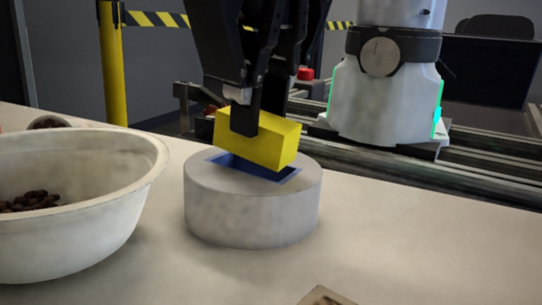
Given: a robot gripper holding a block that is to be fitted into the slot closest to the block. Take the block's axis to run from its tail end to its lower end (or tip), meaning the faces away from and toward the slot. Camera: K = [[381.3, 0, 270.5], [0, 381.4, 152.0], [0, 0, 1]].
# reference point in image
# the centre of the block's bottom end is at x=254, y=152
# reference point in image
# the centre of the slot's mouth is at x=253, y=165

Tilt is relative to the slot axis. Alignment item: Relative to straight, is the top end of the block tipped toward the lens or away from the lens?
The top end is tipped 6° toward the lens.
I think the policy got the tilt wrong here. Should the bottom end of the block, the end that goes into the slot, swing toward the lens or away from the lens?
toward
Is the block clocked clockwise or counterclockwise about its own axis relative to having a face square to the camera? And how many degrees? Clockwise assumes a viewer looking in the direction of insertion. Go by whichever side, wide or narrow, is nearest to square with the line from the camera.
clockwise, 33 degrees
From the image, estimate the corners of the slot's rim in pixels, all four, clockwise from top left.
x=209, y=160, x=234, y=150, x=298, y=169, x=277, y=182
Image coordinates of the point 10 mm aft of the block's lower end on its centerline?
x=256, y=140
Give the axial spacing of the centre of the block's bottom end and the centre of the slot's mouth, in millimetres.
10 mm
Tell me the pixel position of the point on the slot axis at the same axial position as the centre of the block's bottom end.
x=254, y=152
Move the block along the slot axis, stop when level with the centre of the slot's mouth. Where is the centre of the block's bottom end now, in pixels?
x=254, y=165
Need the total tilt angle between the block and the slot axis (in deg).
7 degrees
